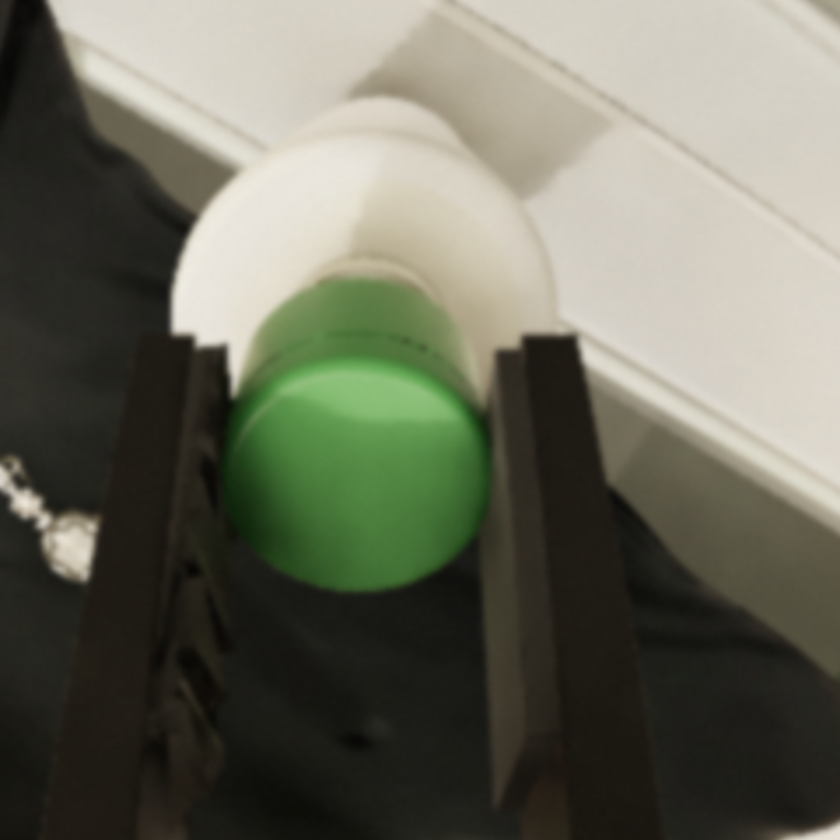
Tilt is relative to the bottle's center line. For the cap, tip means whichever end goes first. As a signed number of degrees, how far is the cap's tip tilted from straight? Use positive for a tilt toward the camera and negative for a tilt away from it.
+10°
